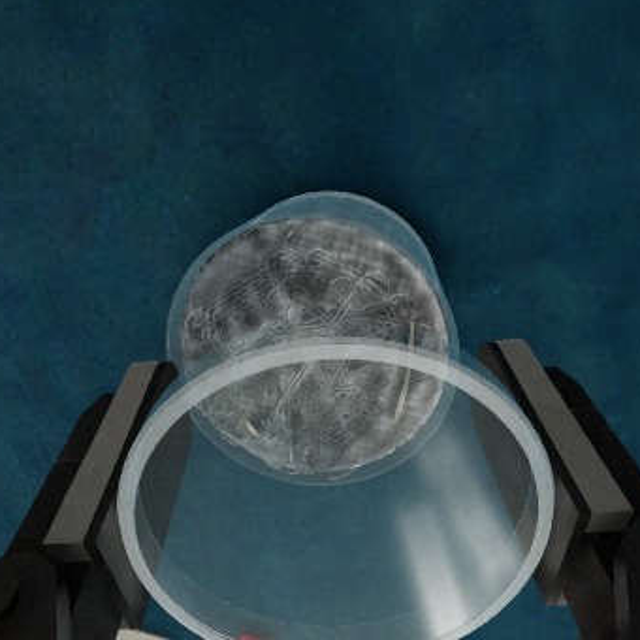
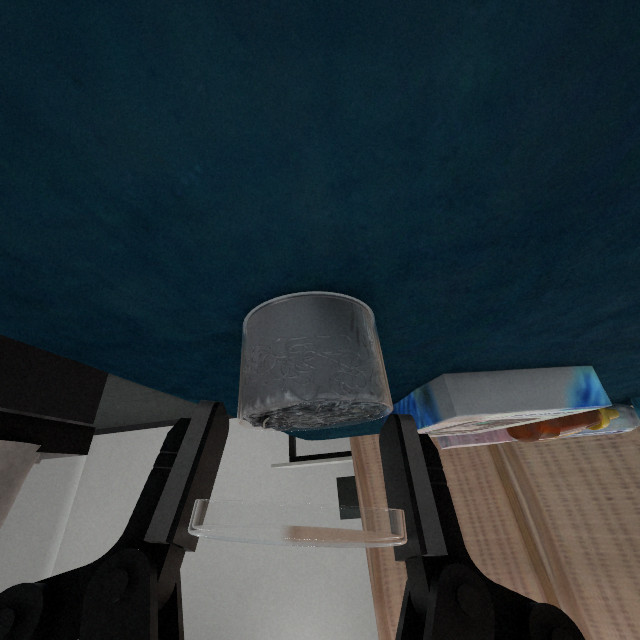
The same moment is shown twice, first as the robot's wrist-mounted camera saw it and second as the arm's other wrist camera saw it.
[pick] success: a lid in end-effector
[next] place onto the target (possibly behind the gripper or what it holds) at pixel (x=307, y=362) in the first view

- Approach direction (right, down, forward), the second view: [-0.08, -0.87, 0.49]
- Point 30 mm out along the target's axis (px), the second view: (323, 517)
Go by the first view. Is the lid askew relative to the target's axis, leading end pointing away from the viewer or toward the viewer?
Toward
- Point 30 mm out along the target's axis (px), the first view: (273, 455)
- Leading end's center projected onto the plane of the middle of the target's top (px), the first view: (347, 409)
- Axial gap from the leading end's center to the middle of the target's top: 25.3 mm
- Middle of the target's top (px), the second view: (316, 420)
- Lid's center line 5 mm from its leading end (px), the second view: (299, 526)
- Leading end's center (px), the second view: (300, 505)
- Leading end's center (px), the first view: (334, 495)
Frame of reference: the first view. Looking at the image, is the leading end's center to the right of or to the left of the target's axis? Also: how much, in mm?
9.8 mm right
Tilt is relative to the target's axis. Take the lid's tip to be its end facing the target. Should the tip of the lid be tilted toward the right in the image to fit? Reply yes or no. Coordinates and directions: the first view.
yes
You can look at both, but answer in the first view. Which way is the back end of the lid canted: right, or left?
It's canted right.
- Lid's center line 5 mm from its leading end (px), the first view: (336, 522)
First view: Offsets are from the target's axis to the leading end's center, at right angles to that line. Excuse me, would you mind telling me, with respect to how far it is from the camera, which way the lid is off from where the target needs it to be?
Too far from the camera
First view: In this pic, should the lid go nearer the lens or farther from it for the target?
Nearer
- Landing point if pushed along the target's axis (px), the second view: (297, 417)
